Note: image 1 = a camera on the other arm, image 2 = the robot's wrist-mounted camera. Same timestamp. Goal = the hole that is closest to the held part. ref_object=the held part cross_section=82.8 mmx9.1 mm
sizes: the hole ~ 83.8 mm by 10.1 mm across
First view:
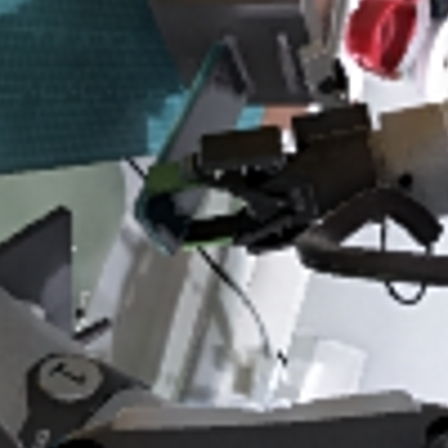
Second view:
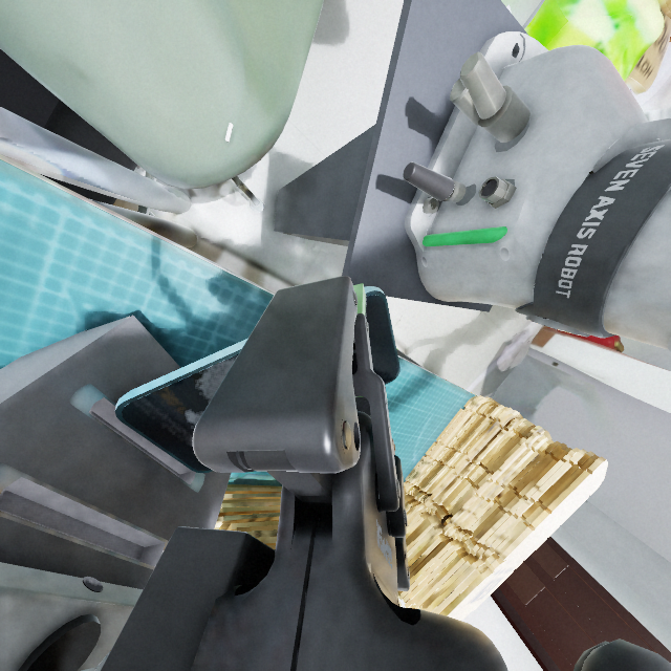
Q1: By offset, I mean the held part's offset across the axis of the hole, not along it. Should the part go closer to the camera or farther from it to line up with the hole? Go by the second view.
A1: Closer
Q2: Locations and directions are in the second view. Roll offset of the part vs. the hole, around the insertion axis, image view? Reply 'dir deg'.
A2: ccw 2
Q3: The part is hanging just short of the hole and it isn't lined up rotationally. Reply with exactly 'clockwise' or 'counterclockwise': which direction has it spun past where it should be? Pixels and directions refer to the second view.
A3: counterclockwise
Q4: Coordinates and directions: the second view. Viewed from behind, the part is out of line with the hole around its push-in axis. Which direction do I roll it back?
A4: Clockwise
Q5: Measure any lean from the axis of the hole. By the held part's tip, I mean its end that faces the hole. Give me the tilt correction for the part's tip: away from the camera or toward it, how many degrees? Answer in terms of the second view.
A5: Away from the camera, 9°
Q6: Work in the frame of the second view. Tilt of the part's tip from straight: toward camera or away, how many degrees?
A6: Toward, 9°
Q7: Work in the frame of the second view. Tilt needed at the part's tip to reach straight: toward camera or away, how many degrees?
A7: Away, 9°
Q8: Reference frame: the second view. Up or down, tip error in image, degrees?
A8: Down 11°
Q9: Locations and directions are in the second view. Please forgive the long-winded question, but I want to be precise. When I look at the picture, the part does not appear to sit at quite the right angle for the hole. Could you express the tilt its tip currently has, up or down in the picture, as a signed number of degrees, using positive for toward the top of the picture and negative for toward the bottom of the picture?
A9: -11°
